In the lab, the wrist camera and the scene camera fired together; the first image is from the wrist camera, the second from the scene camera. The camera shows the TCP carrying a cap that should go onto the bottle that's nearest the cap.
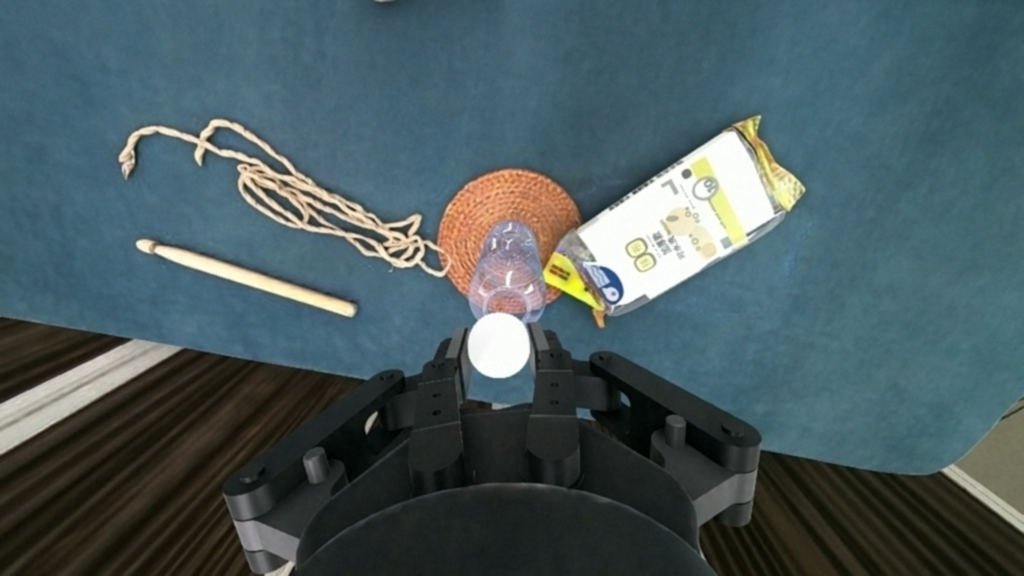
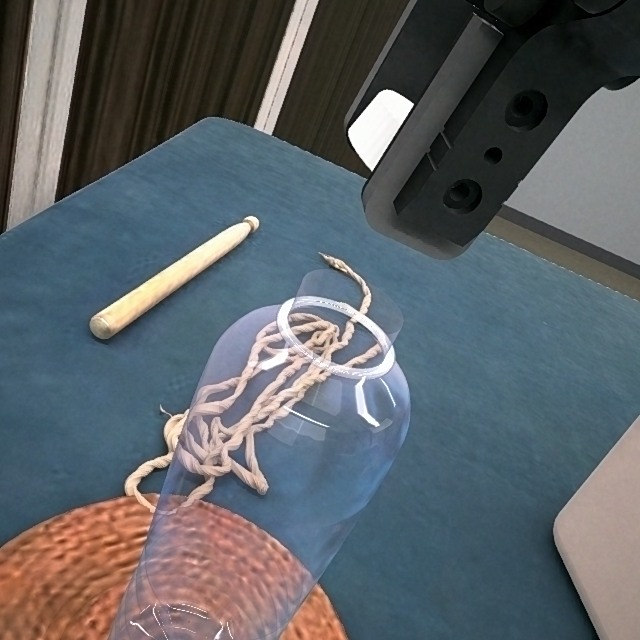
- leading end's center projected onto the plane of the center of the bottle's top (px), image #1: [502, 309]
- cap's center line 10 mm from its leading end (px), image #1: [498, 347]
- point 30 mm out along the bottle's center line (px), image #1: [504, 332]
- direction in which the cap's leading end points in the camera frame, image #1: [-0.03, -0.10, 0.99]
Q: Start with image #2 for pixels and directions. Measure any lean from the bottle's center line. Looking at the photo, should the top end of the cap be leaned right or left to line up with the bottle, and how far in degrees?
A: Left, 16°
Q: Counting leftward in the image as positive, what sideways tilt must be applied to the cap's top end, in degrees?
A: 16°
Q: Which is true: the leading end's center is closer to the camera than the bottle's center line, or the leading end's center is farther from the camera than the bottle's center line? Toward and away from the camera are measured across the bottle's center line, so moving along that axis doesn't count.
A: farther
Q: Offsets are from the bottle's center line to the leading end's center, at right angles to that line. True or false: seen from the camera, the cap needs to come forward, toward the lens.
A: True
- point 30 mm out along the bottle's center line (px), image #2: [390, 224]
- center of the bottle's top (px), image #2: [337, 333]
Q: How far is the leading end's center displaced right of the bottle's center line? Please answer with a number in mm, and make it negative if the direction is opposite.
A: -1.4
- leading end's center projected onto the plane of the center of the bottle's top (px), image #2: [334, 326]
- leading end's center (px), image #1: [499, 342]
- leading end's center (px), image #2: [405, 179]
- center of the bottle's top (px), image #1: [506, 308]
